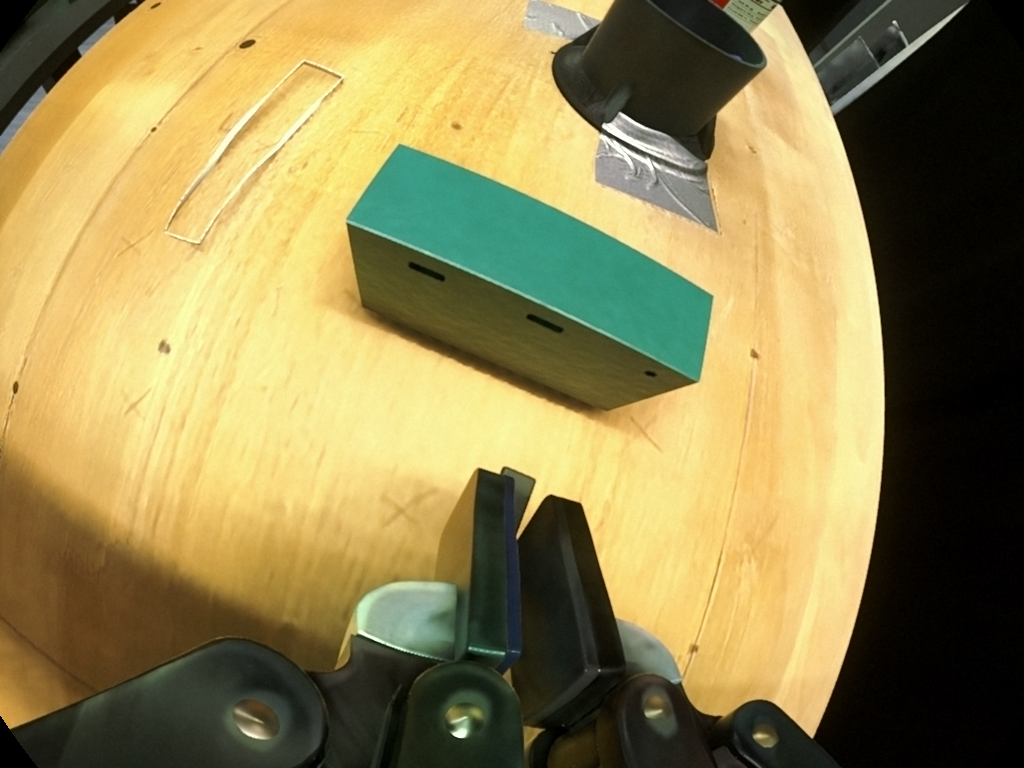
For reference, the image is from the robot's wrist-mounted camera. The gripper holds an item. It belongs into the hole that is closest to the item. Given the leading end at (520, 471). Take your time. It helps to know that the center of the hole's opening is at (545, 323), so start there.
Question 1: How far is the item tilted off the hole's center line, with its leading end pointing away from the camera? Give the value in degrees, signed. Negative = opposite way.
1
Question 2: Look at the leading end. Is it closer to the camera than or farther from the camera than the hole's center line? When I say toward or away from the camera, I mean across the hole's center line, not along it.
Closer
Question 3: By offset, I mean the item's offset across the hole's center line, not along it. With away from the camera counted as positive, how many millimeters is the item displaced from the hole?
-2.3 mm
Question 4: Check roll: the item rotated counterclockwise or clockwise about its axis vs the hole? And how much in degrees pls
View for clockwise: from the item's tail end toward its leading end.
Clockwise, 7°
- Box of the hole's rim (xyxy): [524, 312, 565, 334]
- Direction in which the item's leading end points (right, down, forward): [0.34, -0.89, 0.29]
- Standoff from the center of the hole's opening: 34.6 mm
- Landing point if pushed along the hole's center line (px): (569, 327)
